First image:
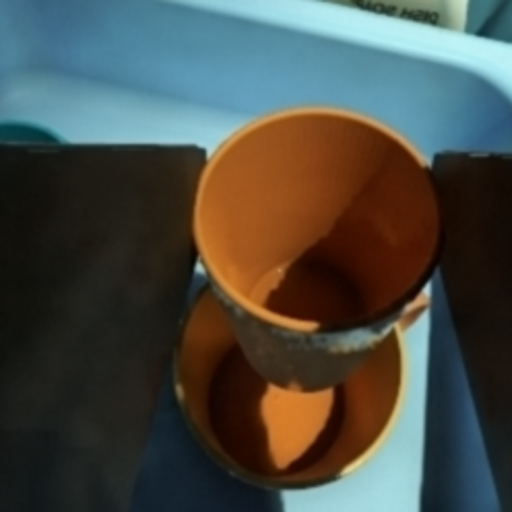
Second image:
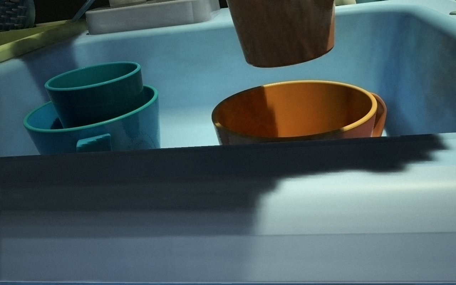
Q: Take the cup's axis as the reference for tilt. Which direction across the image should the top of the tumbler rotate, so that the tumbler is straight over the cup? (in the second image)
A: Right
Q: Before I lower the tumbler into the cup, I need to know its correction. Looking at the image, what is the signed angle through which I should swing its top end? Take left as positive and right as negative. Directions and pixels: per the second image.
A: -5°
